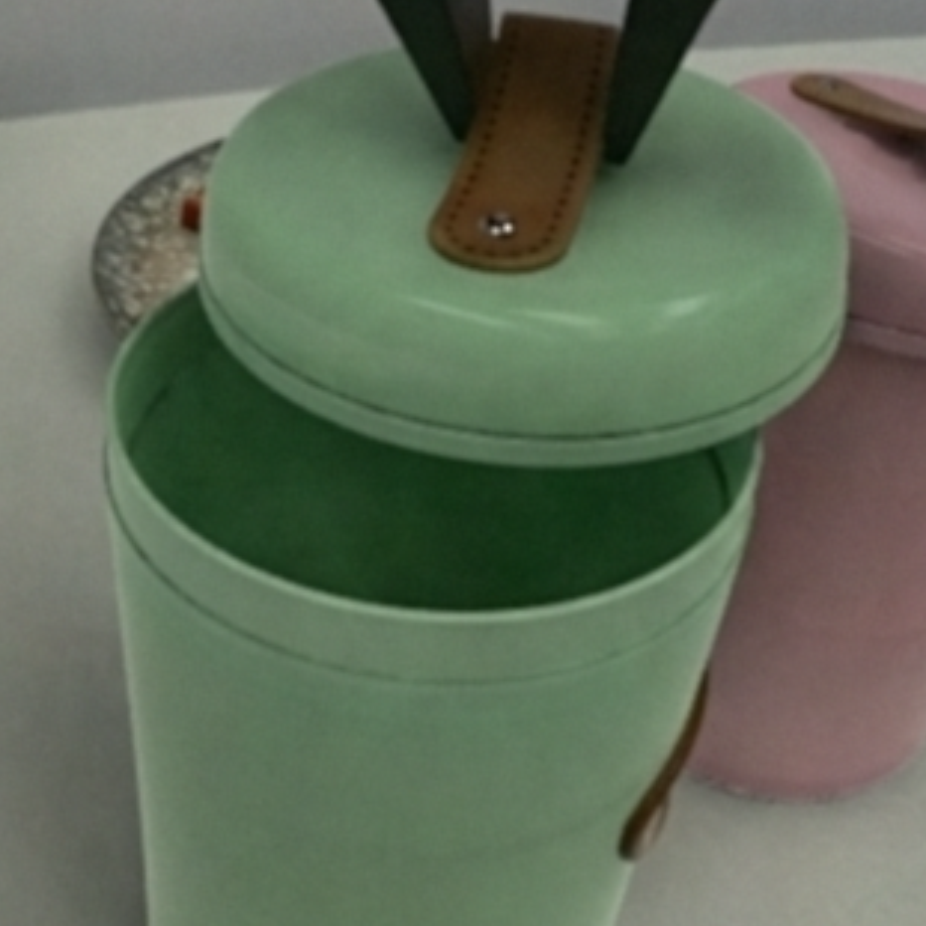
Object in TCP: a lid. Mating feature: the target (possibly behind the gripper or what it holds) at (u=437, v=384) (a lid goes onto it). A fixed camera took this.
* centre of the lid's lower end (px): (523, 258)
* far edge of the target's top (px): (459, 231)
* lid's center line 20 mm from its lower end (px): (530, 154)
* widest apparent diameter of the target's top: 661 px
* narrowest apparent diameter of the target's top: 387 px
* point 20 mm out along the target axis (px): (446, 273)
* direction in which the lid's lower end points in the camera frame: [0.06, 0.84, 0.54]
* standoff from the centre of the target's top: 0.0070 m
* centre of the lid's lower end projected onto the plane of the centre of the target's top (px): (519, 292)

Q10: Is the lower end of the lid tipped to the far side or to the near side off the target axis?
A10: far side

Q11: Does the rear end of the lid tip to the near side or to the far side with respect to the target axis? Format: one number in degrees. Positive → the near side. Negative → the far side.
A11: 2

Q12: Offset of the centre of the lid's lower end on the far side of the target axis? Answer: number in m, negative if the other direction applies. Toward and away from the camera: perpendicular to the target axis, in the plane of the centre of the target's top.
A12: 0.0311

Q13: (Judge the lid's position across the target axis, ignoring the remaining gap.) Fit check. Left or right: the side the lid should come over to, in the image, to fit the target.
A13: Left

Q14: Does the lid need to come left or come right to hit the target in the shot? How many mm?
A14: Left, 12.1 mm

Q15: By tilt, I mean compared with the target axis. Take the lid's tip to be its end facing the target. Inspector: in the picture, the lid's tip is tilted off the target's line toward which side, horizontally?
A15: Right
